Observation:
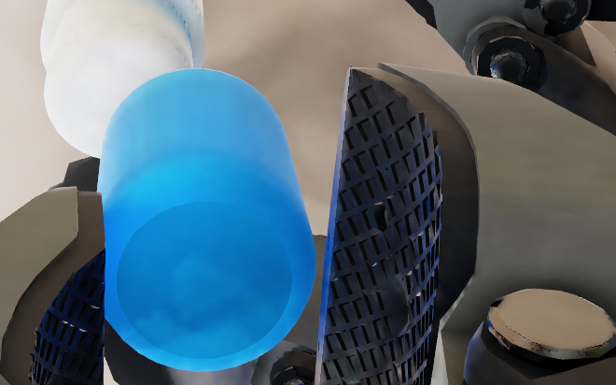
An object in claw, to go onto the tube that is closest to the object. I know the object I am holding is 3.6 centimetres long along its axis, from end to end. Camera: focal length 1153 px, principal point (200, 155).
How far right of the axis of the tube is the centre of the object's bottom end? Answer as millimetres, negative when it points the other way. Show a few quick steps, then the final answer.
Leading end at (194, 156), tube at (119, 100)
Gap along the axis ≈ 16.6 mm
Pushed straight on, it lands at (192, 97)
Its miss has a component of 72.8 px right
Scale that way ≈ 6.92 px/mm
Offset = 72.8 / 6.92 = 10.5 mm
Answer: 10.5
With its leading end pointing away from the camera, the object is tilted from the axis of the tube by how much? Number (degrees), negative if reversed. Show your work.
Leading end at (194, 156)
30 mm back along its center line: (202, 256)
If it were straight, that would be at (200, 297)
The difference has a component of 38.2 px toward the camera
At about 7.39 px/mm, that's 38.2 / 7.39 = 5.2 mm
Its rear end leans asin(5.2 / 30) = 10° that way, so its leading end points away from the camera
Answer: 10
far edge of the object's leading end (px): (192, 241)
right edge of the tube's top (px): (195, 101)
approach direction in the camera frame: [-0.03, -0.51, 0.86]
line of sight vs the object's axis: 21 deg
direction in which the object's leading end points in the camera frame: [-0.03, -0.36, 0.93]
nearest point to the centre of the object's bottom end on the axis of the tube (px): (115, 159)
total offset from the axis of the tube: 10.5 mm
